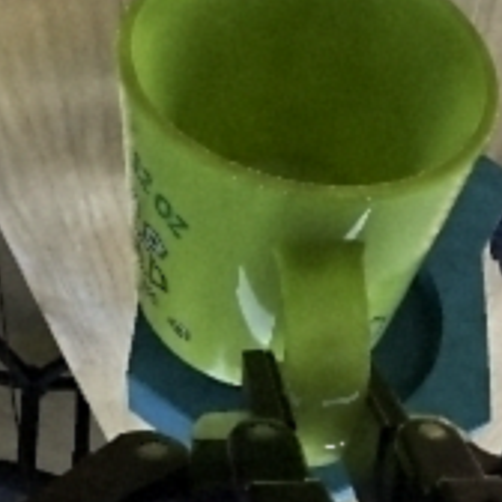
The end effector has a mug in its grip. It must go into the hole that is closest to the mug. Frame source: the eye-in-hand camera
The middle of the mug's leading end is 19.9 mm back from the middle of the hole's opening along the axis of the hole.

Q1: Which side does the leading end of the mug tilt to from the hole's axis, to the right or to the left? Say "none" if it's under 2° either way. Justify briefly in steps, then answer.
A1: Leading end at [266, 269]
50 mm back along its center line: [287, 170]
If it were straight, that would be at [291, 172]
The difference has a component of 3.7 px to the left
At about 3.8 px/mm, that's 3.7 / 3.8 = 1.0 mm
Its rear end leans asin(1.0 / 50) = 1° that way, so its leading end points to the right
=> none
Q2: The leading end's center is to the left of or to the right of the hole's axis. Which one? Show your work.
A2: Leading end at [266, 269], hole at [321, 302]
Gap along the axis ≈ 19.9 mm
Pushed straight in, it lands at [259, 299]
Its miss has a component of 60.0 px to the left
Scale that way ≈ 2.92 px/mm
Offset = 60.0 / 2.92 = 20.5 mm
=> left
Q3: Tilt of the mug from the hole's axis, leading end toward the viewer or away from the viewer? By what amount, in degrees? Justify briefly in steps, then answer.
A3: Leading end at [266, 269]
50 mm back along its center line: [287, 170]
If it were straight, that would be at [291, 172]
The difference has a component of 0.7 px away from the viewer
At about 2.89 px/mm, that's 0.7 / 2.89 = 0.2 mm
Its rear end leans asin(0.2 / 50) = 0° that way
=> 0°
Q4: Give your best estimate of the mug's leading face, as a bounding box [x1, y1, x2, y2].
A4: [134, 166, 394, 391]
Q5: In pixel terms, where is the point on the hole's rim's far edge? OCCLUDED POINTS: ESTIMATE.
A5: [350, 205]
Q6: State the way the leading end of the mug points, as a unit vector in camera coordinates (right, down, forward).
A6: [-0.02, 0.39, 0.92]
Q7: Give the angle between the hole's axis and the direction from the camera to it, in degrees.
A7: 31
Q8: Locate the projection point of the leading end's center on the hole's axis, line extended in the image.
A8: [333, 273]
